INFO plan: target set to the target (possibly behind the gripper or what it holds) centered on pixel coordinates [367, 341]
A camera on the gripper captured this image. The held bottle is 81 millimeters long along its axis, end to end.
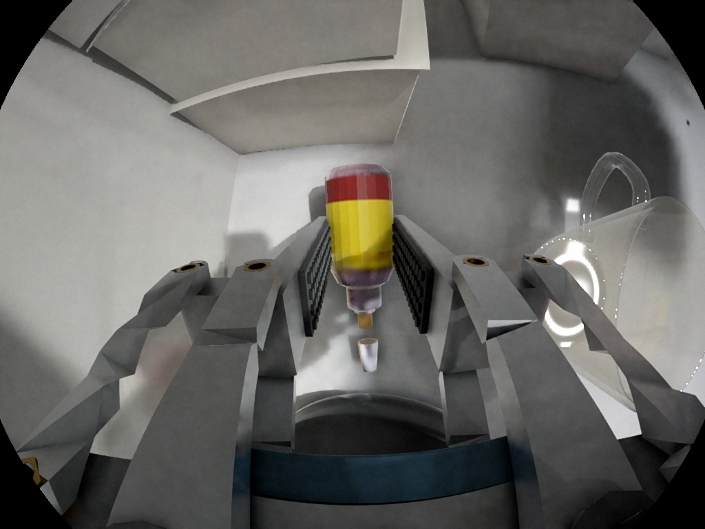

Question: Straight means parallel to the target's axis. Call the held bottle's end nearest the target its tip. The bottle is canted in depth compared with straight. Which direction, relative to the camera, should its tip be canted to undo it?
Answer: Toward the camera
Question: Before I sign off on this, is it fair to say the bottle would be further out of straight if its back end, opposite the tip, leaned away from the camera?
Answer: No
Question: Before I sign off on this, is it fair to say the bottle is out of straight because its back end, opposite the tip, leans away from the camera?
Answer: No
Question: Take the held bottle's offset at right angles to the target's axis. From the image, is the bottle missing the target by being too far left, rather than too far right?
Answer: Yes
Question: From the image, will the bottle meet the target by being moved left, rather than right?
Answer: No
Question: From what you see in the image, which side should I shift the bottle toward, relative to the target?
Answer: The right
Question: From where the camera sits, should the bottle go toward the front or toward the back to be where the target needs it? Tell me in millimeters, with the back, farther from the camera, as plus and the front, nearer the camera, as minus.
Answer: -2.6 mm
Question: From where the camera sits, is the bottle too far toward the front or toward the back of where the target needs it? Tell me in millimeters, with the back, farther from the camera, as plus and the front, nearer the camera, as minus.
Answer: +2.6 mm
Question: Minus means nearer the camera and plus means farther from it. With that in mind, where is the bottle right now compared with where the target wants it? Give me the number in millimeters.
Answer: +2.6 mm
